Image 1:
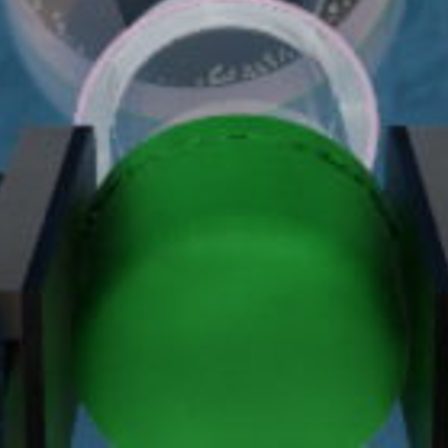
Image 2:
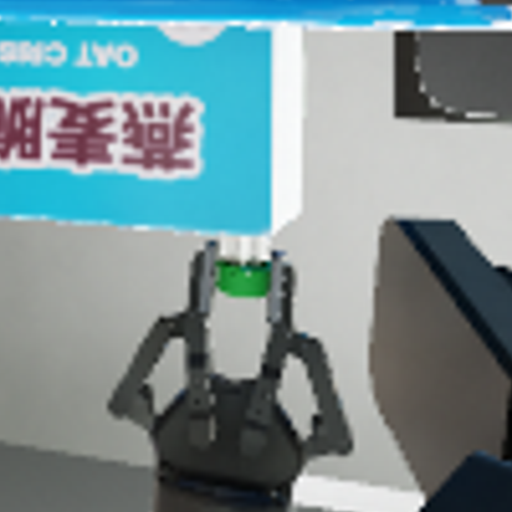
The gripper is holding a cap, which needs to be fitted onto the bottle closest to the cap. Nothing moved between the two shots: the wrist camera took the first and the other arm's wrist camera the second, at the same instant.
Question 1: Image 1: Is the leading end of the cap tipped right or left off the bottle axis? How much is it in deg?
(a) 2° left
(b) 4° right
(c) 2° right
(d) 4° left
b
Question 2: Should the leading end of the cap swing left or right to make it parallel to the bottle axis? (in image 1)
left
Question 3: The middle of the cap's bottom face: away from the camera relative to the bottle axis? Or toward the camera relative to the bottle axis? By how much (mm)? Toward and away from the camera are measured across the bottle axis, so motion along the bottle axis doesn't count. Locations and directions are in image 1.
away, 2.4 mm
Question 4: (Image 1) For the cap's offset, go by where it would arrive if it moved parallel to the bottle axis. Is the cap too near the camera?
No
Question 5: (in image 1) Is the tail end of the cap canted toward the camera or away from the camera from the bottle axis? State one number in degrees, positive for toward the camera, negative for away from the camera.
-4
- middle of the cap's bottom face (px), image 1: (239,250)
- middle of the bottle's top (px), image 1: (237,216)
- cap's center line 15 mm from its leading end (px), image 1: (239,355)
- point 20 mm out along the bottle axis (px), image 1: (253,339)
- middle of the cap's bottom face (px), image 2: (244,261)
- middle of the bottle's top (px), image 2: (244,258)
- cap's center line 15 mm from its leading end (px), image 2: (242,288)
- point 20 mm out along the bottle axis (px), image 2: (243,295)
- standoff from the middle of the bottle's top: 2.0 mm
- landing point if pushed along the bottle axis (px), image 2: (244,257)
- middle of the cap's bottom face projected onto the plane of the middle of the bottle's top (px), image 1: (237,239)
